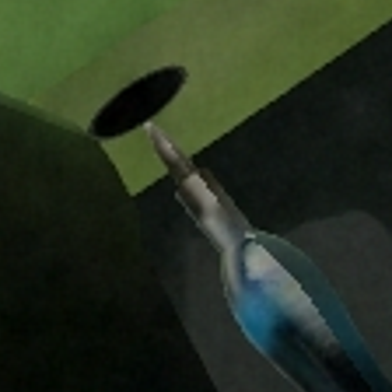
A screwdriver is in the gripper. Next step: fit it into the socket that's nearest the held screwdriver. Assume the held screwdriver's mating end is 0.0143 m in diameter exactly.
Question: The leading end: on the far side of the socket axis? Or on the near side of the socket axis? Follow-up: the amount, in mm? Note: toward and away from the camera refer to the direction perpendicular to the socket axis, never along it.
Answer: 2.0 mm to the near side
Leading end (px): (146, 123)
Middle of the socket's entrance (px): (138, 104)
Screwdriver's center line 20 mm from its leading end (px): (224, 226)
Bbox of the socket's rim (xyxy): [92, 69, 182, 137]
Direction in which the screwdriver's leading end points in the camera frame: [-0.59, -0.74, 0.31]
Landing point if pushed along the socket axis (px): (132, 102)
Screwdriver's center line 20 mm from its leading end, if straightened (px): (219, 227)
